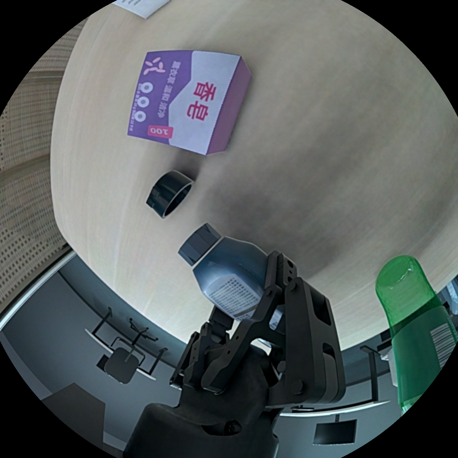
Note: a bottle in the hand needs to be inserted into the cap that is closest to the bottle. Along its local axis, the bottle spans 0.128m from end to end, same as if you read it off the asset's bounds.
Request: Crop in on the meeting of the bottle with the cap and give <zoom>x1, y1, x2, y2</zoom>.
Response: <zoom>80, 120, 320, 360</zoom>
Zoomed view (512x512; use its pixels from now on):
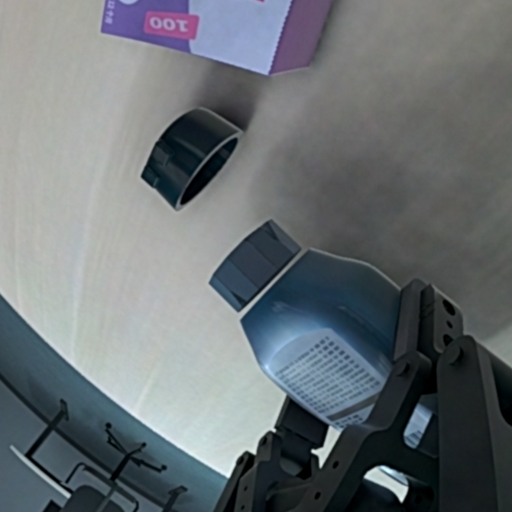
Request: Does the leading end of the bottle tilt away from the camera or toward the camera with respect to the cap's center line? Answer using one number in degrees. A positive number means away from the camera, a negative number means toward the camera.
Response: 10
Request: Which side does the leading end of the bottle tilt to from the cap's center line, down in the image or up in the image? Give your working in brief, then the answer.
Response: Leading end at [240, 252]
50 mm back along its center line: [333, 341]
If it were straight, that would be at [337, 329]
The difference has a component of 10.5 px down in the image
At about 2.49 px/mm, that's 10.5 / 2.49 = 4.2 mm
Its rear end leans asin(4.2 / 50) = 5° that way, so its leading end points up in the image
Final answer: Up
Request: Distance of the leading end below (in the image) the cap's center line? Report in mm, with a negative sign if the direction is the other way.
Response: 16.0
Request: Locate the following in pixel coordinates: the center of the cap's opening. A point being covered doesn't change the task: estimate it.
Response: [209, 171]
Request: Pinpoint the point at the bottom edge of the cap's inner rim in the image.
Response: [180, 205]
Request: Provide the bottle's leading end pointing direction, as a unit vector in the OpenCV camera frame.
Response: [-0.72, -0.70, 0.04]
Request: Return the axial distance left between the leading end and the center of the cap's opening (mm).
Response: 30.1
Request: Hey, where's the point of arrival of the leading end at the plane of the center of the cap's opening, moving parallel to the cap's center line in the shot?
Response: [182, 202]
